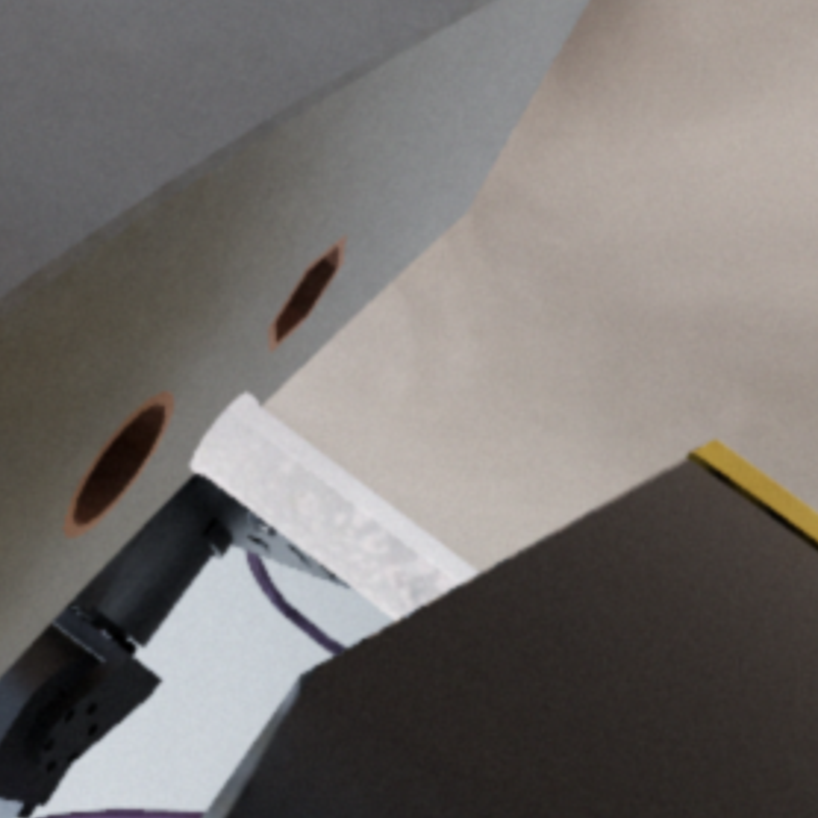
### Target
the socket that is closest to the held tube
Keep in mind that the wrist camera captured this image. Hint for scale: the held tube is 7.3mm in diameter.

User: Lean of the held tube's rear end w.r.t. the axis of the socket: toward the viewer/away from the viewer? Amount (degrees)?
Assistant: Away, 2°
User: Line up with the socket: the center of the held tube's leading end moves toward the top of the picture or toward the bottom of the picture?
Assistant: Down
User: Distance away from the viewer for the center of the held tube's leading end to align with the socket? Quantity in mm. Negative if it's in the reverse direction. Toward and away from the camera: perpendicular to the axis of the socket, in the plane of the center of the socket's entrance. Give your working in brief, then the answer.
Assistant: Leading end at (219, 430), socket at (120, 465)
Gap along the axis ≈ 3.8 mm
Pushed straight in, it lands at (181, 403)
Its miss has a component of 13.4 px away from the viewer
Scale that way ≈ 3.36 px/mm
Offset = 13.4 / 3.36 = 4.0 mm
Answer: -4.0
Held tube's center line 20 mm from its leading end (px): (426, 588)
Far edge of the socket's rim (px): (136, 473)
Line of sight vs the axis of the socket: 75°
